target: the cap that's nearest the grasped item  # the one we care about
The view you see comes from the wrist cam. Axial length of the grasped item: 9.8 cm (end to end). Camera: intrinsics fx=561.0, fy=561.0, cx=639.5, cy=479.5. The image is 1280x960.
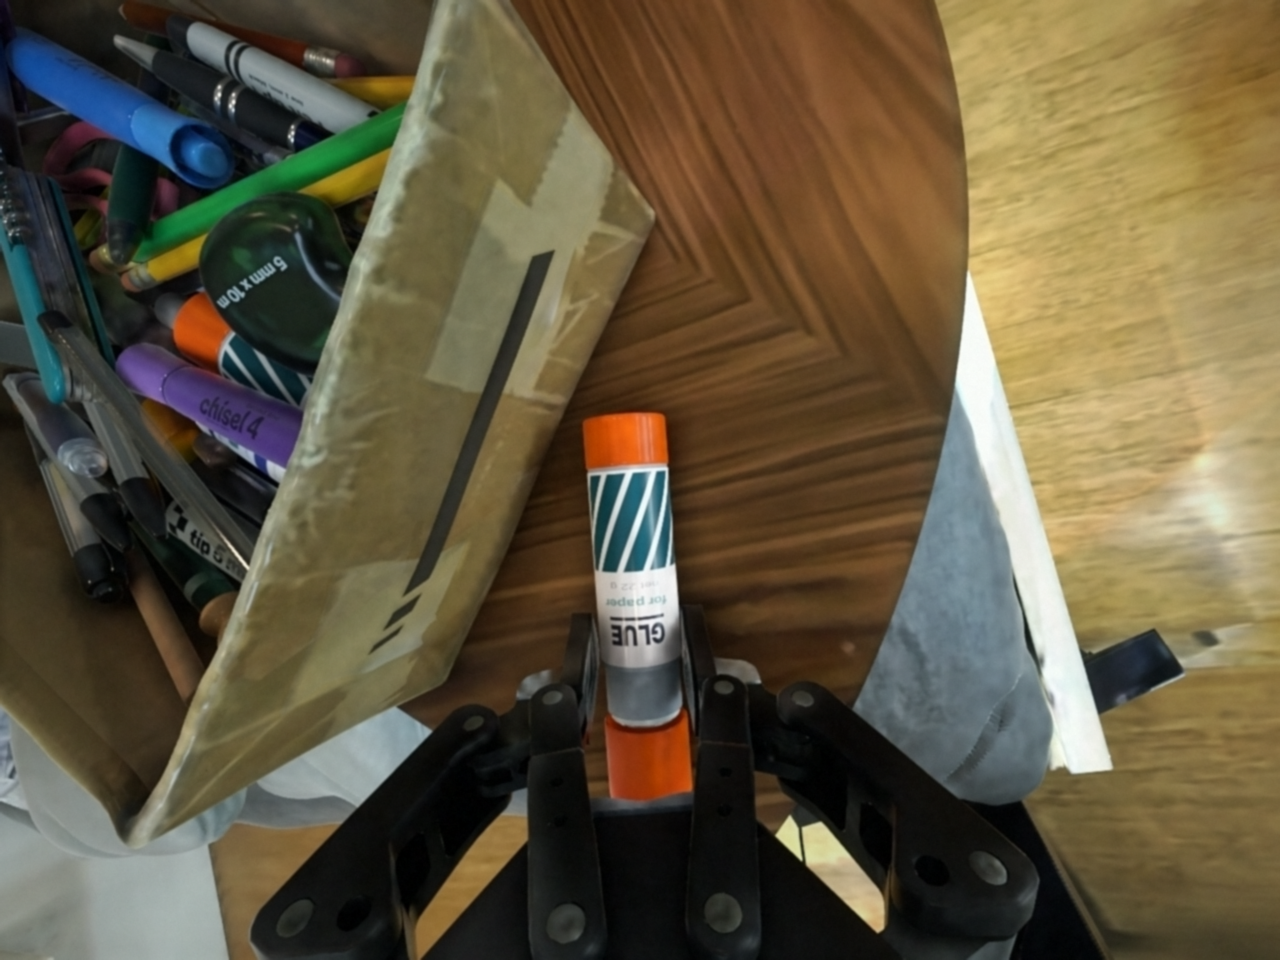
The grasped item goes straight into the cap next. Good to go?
Yes. It's lined up and straight, so push it straight in.
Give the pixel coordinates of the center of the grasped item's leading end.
[645, 714]
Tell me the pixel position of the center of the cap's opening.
[645, 716]
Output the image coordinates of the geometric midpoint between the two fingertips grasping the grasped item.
[640, 633]
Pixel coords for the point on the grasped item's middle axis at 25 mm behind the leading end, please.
[640, 638]
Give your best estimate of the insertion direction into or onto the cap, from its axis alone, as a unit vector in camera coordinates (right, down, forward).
[0.08, 1.00, 0.00]
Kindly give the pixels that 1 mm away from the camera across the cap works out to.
1.3
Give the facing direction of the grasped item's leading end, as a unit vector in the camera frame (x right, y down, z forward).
[0.08, 1.00, -0.01]
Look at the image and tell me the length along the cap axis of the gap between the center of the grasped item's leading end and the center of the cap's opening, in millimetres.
0.4
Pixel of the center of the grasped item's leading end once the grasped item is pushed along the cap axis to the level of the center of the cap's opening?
[646, 715]
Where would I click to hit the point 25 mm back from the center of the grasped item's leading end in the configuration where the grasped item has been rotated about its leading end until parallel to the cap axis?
[640, 638]
